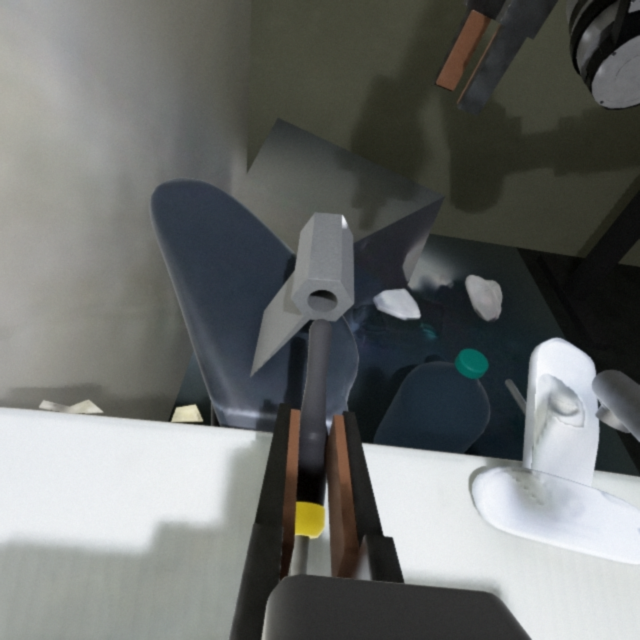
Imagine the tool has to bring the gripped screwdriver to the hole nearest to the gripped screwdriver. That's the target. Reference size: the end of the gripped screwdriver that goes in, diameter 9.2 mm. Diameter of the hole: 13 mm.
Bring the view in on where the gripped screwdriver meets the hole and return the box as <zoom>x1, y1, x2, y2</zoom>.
<zoom>250, 260, 390, 400</zoom>
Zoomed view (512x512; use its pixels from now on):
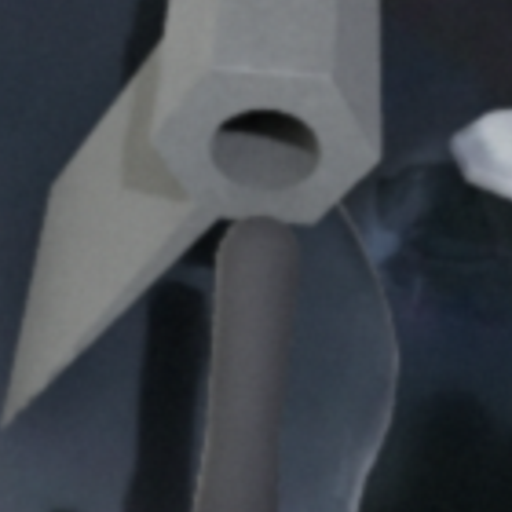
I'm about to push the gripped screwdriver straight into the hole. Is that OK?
Not yet. Swing the gripped screwdriver's rear end 8 degrees to the near side, pivoting on its leading end. Then slide it straight in.
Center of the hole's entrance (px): x=265, y=151
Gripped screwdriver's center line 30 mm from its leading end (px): x=240, y=469
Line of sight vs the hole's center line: 43 degrees
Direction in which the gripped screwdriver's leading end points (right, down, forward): [0.08, -0.80, 0.60]
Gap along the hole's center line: 12.1 mm
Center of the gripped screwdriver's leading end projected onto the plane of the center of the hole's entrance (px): x=266, y=151
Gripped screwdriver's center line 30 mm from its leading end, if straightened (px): x=248, y=448
